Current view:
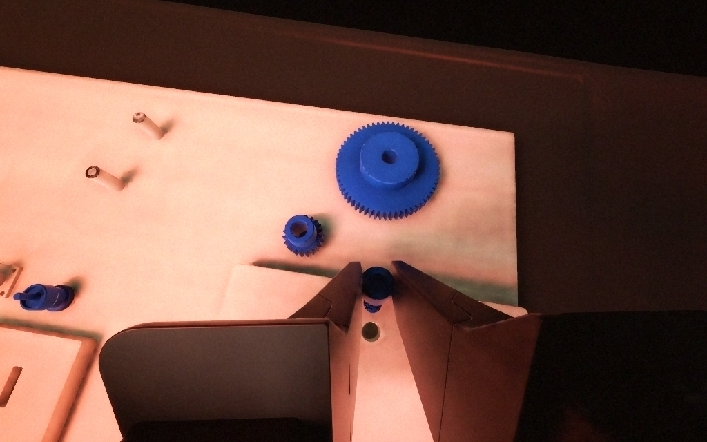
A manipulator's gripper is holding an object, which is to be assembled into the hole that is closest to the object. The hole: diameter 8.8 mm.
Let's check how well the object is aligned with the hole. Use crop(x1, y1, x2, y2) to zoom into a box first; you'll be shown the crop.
crop(310, 230, 440, 360)
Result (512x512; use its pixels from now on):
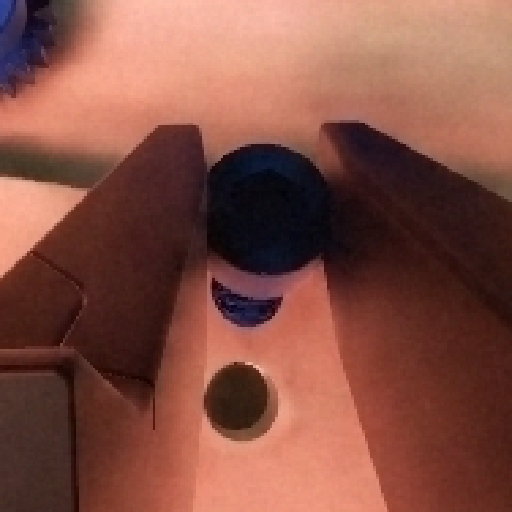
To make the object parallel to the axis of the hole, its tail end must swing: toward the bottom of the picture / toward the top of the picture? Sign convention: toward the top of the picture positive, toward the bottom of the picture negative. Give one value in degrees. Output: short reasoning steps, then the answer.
Leading end at (246, 290)
20 mm back along its center line: (260, 233)
If it were straight, that would be at (260, 284)
The difference has a component of 51.1 px toward the top of the picture
At about 10.81 px/mm, that's 51.1 / 10.81 = 4.7 mm
Its tail end leans asin(4.7 / 20) = 14° that way, so its leading end points toward the bottom of the picture
=> -14
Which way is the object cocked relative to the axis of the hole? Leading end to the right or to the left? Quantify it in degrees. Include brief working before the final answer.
Leading end at (246, 290)
20 mm back along its center line: (260, 233)
If it were straight, that would be at (260, 284)
The difference has a component of 1.1 px to the right
At about 10.47 px/mm, that's 1.1 / 10.47 = 0.1 mm
Its tail end leans asin(0.1 / 20) = 0° that way
=> 0°
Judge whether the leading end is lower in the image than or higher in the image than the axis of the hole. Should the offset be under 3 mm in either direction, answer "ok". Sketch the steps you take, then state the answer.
Leading end at (246, 290), hole at (241, 401)
Gap along the axis ≈ 16.5 mm
Pushed straight in, it lands at (238, 294)
Its miss has a component of 107.5 px toward the top of the picture
Scale that way ≈ 8.53 px/mm
Offset = 107.5 / 8.53 = 12.6 mm
=> Higher
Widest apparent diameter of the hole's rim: 78 px
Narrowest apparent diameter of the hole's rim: 72 px
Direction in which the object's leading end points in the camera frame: [-0.01, 0.52, 0.85]
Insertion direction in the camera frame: [0.00, 0.30, 0.95]
